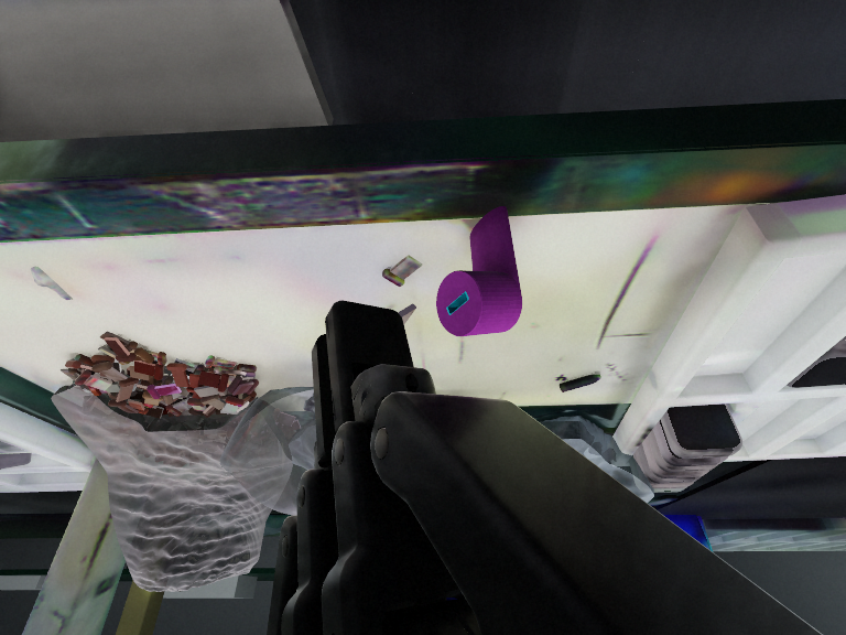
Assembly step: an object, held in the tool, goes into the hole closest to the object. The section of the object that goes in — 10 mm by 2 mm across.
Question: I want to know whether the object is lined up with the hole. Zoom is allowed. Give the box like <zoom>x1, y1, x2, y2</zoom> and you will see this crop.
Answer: <zoom>390, 280, 510, 400</zoom>
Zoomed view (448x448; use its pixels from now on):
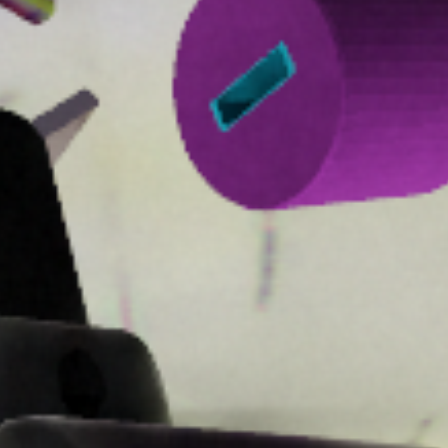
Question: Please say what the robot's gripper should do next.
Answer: Tilt the object's tail end 19° toward the top of the picture and 15° away from the viewer, pivoting on its leading end. Twist it 10° clockwise, as seen from its tail end. Move the object 3.2 mm toward the top of the picture and 1.4 mm away from the viewer. Then slide it straight in.
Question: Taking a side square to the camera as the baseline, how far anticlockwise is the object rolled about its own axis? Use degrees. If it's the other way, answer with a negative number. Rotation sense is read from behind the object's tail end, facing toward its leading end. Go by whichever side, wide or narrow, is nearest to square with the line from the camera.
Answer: 17
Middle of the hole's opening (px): [251, 88]
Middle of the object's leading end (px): [68, 129]
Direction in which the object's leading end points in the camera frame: [0.55, -0.36, 0.75]
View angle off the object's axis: 43°
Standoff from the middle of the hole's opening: 24.5 mm
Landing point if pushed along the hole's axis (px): [262, 119]
